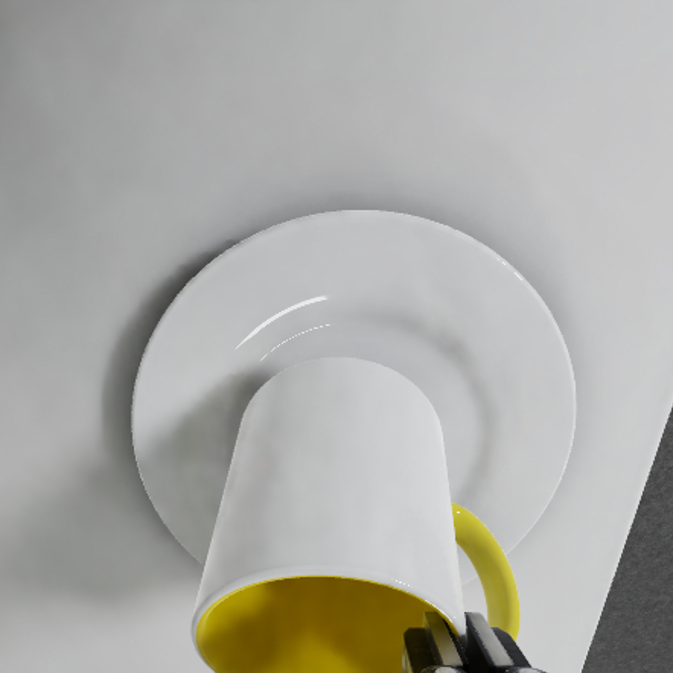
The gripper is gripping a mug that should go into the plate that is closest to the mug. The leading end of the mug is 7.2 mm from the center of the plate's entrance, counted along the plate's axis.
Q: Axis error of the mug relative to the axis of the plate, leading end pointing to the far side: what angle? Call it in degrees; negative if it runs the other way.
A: -9
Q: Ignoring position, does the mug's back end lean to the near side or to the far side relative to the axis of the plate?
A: far side
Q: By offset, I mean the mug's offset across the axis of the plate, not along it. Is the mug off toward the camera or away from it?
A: toward
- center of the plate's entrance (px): (353, 469)
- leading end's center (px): (340, 448)
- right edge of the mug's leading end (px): (440, 445)
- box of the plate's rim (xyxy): [143, 230, 564, 609]
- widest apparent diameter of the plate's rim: 425 px
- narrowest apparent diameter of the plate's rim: 378 px
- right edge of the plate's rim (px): (560, 454)
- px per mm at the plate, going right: 2.3
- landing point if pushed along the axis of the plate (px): (340, 439)
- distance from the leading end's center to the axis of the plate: 15.7 mm
